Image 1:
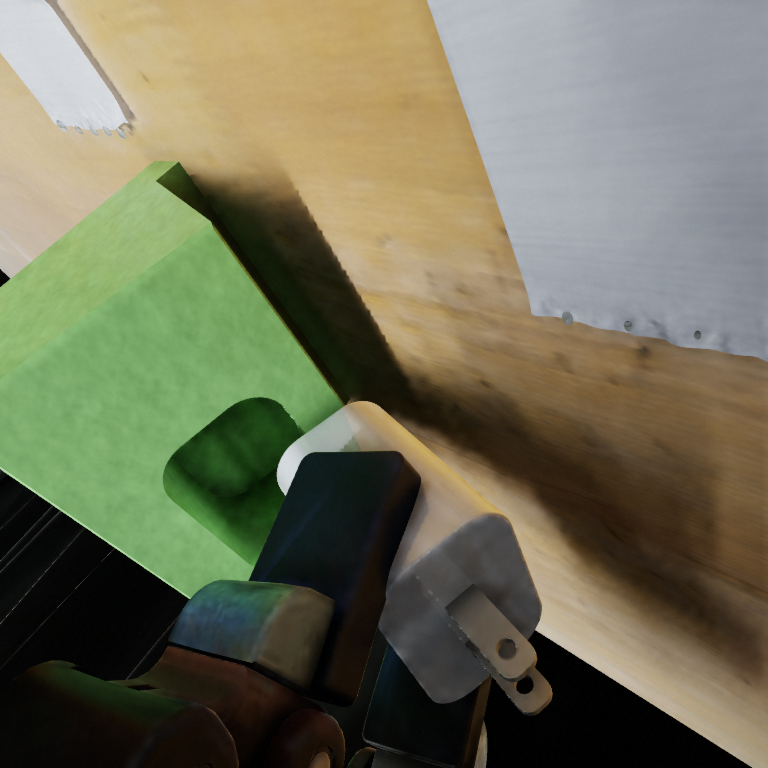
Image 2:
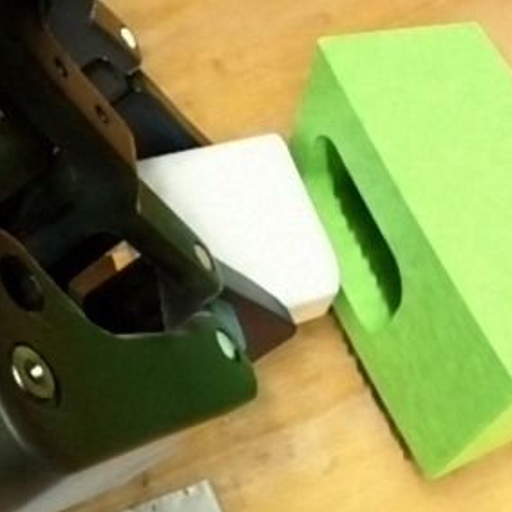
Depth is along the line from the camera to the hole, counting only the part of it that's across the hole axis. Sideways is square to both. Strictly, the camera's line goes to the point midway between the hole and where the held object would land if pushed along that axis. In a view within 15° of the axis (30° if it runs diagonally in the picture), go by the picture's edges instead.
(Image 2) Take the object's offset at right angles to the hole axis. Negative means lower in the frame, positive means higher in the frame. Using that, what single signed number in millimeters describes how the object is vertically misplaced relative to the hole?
+5 mm
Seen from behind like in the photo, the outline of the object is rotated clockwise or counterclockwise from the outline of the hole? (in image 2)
clockwise
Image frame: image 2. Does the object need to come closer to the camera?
Yes.
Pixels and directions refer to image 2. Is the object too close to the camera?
No.
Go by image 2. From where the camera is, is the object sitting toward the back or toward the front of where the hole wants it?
back
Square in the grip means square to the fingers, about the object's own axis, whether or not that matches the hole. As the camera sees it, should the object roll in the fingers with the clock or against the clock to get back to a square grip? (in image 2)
against the clock
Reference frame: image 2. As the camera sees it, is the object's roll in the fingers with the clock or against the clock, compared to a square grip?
with the clock
